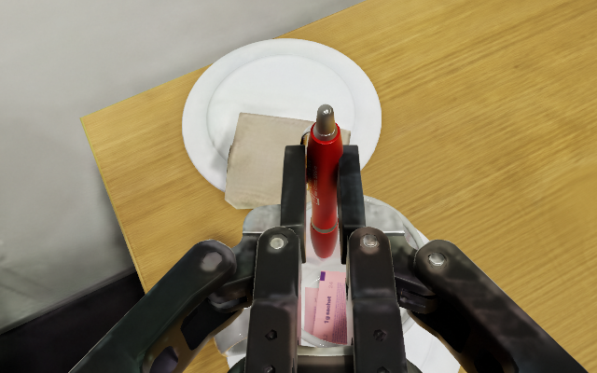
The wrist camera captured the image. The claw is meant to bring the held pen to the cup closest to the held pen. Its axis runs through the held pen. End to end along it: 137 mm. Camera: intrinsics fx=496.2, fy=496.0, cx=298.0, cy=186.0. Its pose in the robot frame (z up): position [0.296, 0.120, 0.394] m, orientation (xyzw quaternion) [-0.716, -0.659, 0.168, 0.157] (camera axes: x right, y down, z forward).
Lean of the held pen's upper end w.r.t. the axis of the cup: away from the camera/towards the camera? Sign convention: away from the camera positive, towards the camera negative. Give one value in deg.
1
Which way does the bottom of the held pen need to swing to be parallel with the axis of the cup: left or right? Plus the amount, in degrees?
1 degree left
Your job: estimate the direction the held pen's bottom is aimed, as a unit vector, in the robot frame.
[0.01, 0.01, -1.00]
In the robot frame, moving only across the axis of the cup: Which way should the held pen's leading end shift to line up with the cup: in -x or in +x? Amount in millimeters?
5.2 mm +x
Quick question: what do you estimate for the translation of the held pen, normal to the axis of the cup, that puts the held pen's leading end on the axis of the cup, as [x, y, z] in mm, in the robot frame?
[5.2, 12.5, 0.0]
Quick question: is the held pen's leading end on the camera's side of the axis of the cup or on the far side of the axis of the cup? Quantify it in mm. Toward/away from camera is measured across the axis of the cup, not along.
2.4 mm to the far side
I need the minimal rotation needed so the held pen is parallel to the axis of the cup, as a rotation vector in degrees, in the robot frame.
[0, 1, 0]
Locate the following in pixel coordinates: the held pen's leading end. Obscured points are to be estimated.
(323, 258)
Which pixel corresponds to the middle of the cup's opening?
(347, 266)
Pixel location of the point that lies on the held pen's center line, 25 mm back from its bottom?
(324, 241)
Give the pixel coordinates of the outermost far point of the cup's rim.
(354, 197)
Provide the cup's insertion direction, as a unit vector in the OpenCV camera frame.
[0.03, 0.45, 0.89]
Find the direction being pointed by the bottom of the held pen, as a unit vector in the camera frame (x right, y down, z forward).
[0.04, 0.46, 0.89]
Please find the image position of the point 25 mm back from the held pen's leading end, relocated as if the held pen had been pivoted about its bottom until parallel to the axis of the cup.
(324, 242)
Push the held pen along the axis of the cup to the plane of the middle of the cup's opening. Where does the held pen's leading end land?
(323, 259)
